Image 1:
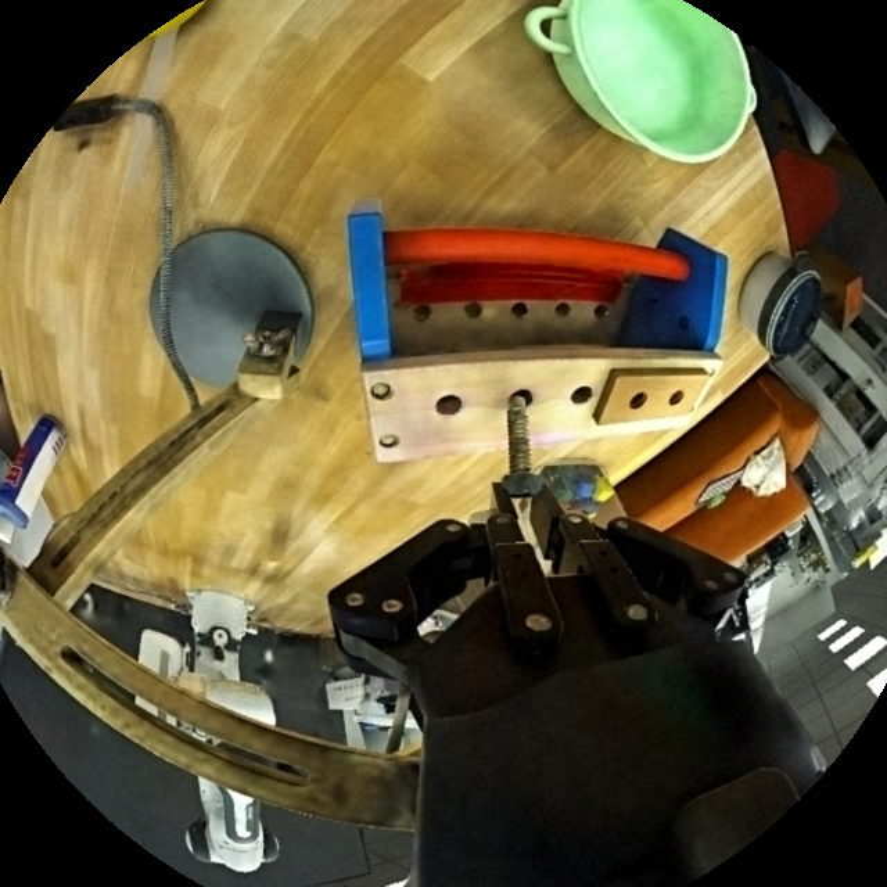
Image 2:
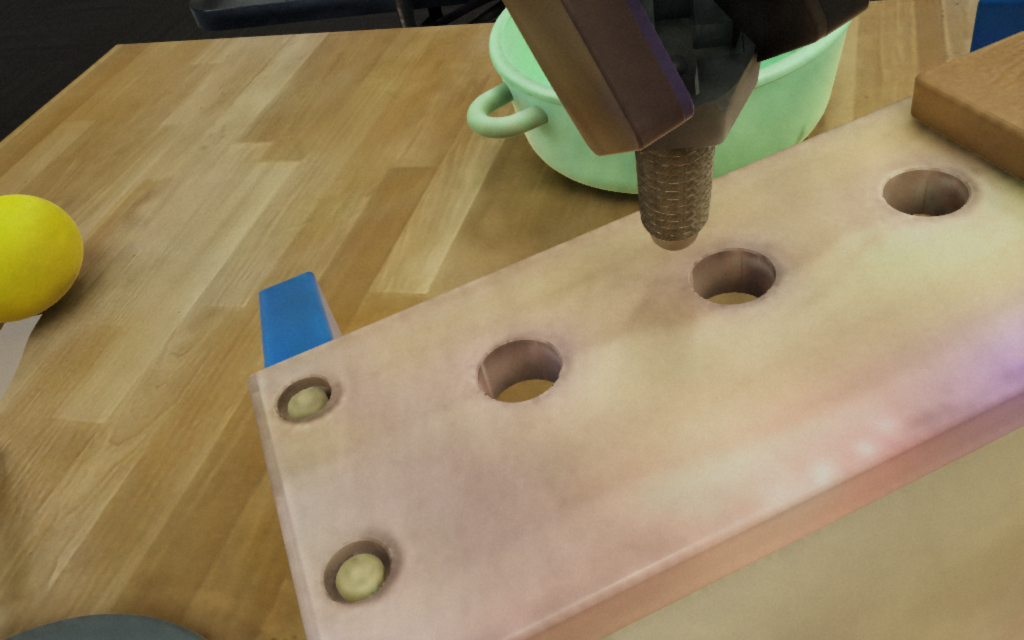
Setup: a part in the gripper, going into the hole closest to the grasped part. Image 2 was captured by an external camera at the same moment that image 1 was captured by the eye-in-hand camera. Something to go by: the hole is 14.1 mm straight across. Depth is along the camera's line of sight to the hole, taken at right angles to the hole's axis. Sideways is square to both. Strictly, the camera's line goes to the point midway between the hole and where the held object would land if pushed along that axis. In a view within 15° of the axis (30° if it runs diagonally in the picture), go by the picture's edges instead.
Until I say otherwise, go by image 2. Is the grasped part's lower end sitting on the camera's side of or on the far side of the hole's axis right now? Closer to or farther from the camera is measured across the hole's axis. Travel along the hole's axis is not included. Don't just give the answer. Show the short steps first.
Image 2: leading end at [674, 230], hole at [731, 275]
Image 1: leading end at [516, 398], hole at [520, 399]
Let g be the gap along the axis, d the offset away from image 2's camera, and s the offset to the right in image 2
s ≈ -9.2 mm
In image 2 it looks 8.1 mm out along the axis: 0.75 g + 0.66 d + 0.03 s = 8.1
In image 1 it looks -1.1 mm out along the axis: 0.73 g - 0.37 d + 0.58 s = -1.1
Solving: g = 7.8 mm, d = 3.9 mm
So: Far side
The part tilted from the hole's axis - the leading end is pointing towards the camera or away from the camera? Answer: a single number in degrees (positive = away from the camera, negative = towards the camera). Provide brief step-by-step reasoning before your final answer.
If it were straight, the part would be seen about 52° from end-on
It's seen about 26° from end-on
Its rear end leans 52 - 26 = 26° towards the camera, so its leading end points away from the camera
So: 26
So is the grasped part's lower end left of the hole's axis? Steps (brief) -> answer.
Leading end at [674, 230], hole at [731, 275]
Gap along the axis ≈ 7.8 mm
Pushed straight in, it lands at [677, 264]
Its miss has a component of 53.7 px left
Scale that way ≈ 5.81 px/mm
Offset = 53.7 / 5.81 = 9.2 mm
So: Yes
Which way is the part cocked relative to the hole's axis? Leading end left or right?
Left
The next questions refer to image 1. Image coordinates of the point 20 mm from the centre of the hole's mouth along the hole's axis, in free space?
[532, 424]
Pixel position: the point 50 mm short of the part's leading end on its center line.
[520, 493]
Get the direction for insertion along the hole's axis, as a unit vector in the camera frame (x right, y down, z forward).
[-0.16, -0.74, 0.65]
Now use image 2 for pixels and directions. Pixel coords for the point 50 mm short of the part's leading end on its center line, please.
[674, 49]
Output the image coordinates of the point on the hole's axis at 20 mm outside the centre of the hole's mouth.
[728, 180]
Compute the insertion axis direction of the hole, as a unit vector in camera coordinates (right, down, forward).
[0.19, 0.71, 0.67]
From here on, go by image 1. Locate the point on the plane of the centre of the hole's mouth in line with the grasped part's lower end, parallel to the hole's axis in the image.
[512, 389]
